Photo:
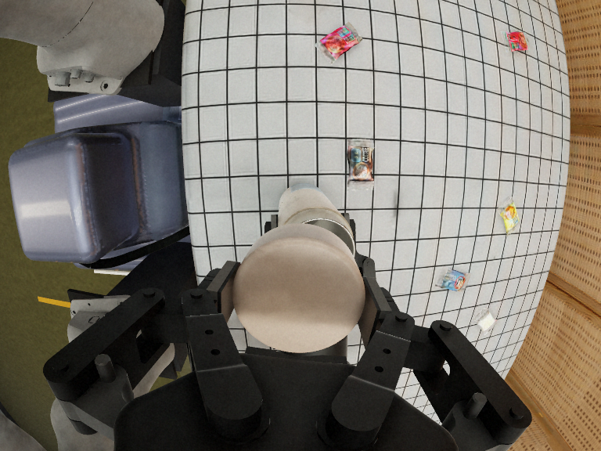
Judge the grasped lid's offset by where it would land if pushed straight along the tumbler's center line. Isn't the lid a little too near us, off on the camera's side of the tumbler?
Yes

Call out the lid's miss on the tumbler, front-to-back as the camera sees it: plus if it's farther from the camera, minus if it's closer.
-12 mm

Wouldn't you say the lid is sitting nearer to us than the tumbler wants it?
Yes

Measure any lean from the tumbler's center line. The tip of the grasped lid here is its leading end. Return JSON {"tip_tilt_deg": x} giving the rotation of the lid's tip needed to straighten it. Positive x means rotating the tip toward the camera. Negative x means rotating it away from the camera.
{"tip_tilt_deg": 3}

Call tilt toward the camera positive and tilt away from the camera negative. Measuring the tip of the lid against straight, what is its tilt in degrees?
-3°

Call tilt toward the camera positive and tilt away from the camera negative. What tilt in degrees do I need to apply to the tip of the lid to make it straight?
+3°

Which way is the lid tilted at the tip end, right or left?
Right

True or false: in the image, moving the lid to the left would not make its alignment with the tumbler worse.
False

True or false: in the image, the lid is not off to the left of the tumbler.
False

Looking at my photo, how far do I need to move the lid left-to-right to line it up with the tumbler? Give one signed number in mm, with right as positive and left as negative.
+16 mm
